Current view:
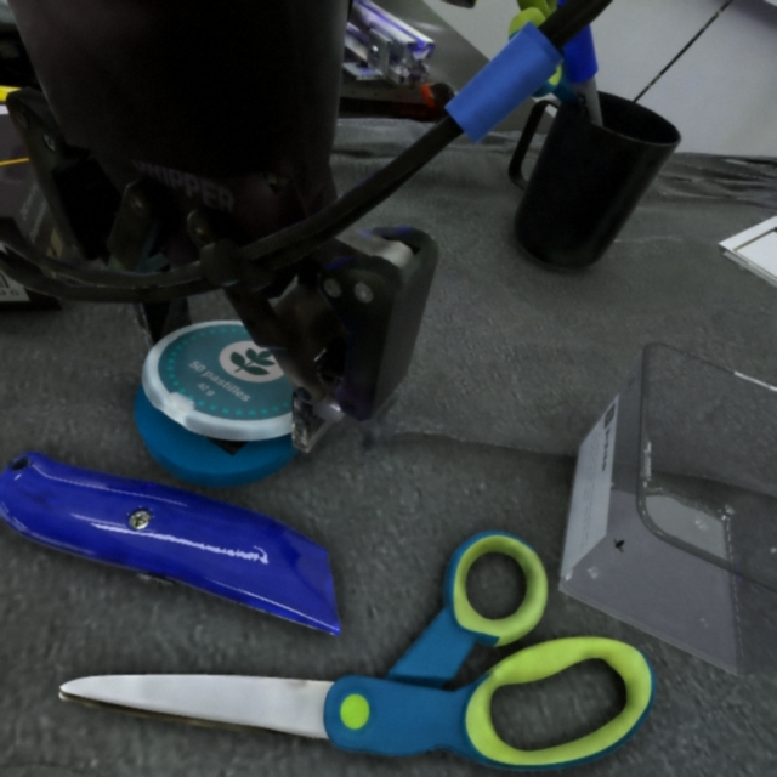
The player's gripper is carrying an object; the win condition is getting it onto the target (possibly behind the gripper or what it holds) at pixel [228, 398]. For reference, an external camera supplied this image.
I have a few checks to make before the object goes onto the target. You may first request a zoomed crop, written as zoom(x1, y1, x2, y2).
zoom(50, 150, 420, 520)
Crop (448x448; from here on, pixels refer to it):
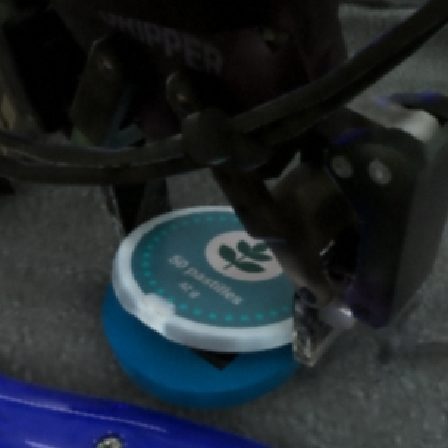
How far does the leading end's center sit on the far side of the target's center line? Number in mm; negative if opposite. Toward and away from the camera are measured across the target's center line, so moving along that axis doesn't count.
0.9
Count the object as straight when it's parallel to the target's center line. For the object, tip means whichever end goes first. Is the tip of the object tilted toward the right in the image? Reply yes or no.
no
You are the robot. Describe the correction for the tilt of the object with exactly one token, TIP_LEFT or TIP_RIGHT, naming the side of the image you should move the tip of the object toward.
TIP_RIGHT
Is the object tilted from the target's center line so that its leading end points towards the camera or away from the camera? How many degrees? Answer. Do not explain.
10° towards
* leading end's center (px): (231, 274)
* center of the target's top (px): (216, 300)
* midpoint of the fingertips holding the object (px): (234, 302)
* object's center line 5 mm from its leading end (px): (232, 264)
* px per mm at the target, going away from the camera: 2.1
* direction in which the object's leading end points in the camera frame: [-0.26, 0.76, 0.60]
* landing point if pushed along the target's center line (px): (232, 297)
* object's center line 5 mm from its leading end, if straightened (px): (231, 265)
